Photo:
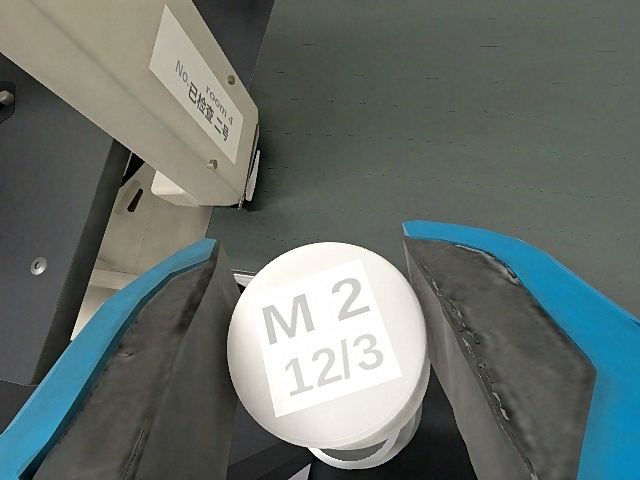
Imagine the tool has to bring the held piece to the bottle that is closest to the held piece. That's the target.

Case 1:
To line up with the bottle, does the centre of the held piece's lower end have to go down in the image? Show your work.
Leading end at [344, 356], bottle at [347, 408]
Gap along the axis ≈ 35.9 mm
Pushed straight on, it lands at [359, 361]
Its miss has a component of 47.0 px up in the image
Scale that way ≈ 3.24 px/mm
Offset = 47.0 / 3.24 = 14.5 mm
Answer: yes
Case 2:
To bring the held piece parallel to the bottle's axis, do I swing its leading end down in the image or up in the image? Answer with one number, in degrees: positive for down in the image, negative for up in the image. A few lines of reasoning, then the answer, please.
Leading end at [344, 356]
20 mm back along its center line: [328, 340]
If it were straight, that would be at [331, 352]
The difference has a component of 11.9 px up in the image
At about 5.01 px/mm, that's 11.9 / 5.01 = 2.4 mm
Its tail end leans asin(2.4 / 20) = 7° that way, so its leading end points down in the image
Answer: -7
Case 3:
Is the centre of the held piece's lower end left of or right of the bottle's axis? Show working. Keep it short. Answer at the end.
Leading end at [344, 356], bottle at [347, 408]
Gap along the axis ≈ 35.9 mm
Pushed straight on, it lands at [359, 361]
Its miss has a component of 13.1 px right
Scale that way ≈ 3.05 px/mm
Offset = 13.1 / 3.05 = 4.3 mm
Answer: right
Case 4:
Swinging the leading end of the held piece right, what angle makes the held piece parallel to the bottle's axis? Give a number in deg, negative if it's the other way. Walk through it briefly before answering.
Leading end at [344, 356]
20 mm back along its center line: [328, 340]
If it were straight, that would be at [331, 352]
The difference has a component of 3.5 px left
At about 4.79 px/mm, that's 3.5 / 4.79 = 0.7 mm
Its tail end leans asin(0.7 / 20) = 2° that way, so its leading end points right
Answer: -2
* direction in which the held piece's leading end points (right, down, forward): [0.22, 0.42, 0.88]
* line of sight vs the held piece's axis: 13 degrees
